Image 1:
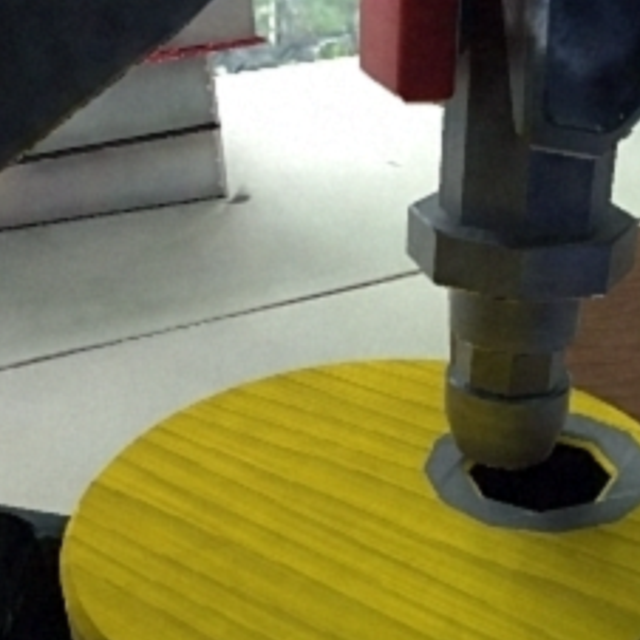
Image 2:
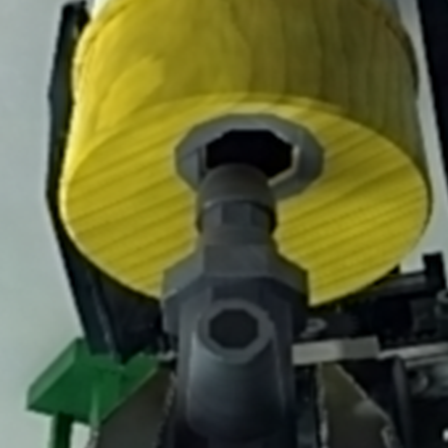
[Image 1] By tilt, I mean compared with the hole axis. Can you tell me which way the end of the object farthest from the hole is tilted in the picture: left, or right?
Right
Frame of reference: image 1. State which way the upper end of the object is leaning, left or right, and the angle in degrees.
Right, 4 degrees
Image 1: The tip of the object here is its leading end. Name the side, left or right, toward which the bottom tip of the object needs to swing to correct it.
right
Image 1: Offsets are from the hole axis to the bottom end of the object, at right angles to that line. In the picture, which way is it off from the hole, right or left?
left
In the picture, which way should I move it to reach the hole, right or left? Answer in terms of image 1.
right
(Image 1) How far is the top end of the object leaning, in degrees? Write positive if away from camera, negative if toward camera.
+2°
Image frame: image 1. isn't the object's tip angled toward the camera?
yes
